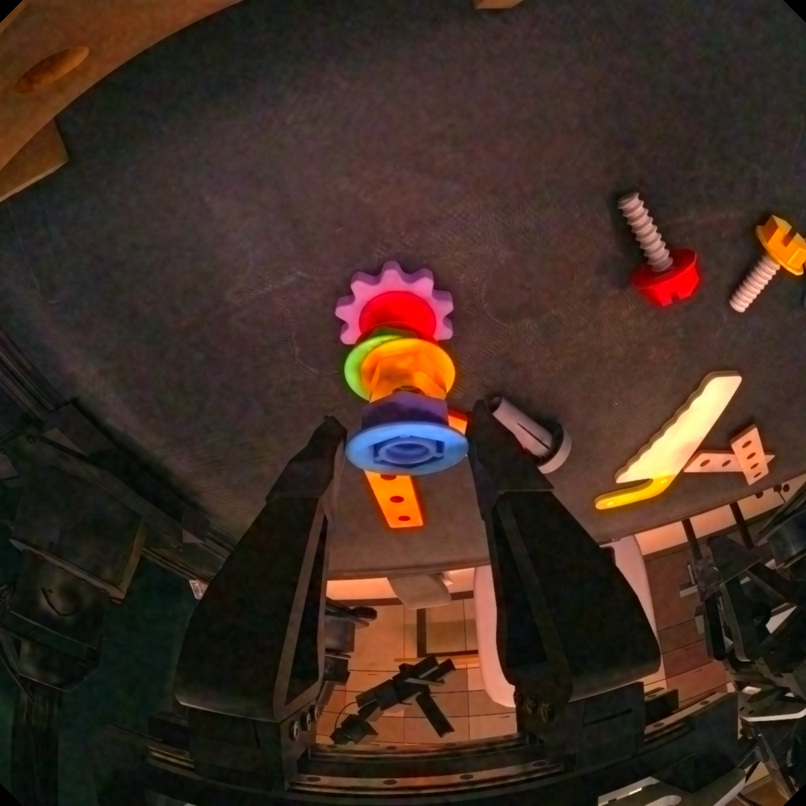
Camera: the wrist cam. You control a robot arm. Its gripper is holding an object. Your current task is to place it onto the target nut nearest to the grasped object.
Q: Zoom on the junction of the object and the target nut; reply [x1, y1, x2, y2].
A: [310, 280, 550, 520]
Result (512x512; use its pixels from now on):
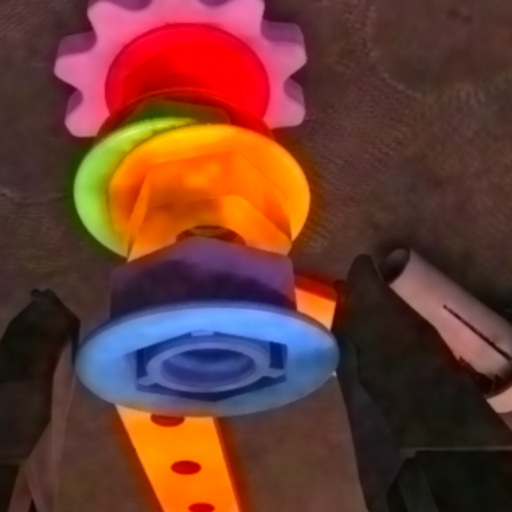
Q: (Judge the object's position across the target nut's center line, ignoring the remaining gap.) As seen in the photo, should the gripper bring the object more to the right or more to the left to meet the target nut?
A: It should bring it more to the right.
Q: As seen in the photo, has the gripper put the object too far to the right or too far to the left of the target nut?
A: It has put it too far to the left.
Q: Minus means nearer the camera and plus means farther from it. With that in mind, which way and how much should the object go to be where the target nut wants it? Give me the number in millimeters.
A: +9.6 mm
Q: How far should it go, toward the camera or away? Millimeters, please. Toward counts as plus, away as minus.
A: -9.6 mm
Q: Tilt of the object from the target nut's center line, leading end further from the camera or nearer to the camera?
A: nearer
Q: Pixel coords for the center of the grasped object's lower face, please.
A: (204, 288)
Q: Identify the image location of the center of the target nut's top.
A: (208, 254)
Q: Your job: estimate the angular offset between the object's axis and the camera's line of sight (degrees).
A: 60.6
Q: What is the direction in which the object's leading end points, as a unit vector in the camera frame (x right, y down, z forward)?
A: [-0.03, -0.85, 0.52]
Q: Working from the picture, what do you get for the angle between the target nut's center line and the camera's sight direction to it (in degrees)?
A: 47.0
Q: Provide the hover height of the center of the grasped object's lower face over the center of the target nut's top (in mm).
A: 15.3
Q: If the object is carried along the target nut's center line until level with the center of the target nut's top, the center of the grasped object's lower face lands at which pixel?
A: (204, 211)
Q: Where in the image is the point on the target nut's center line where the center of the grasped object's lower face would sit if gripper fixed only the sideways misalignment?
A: (208, 330)
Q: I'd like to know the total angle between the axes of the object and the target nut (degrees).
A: 11.4
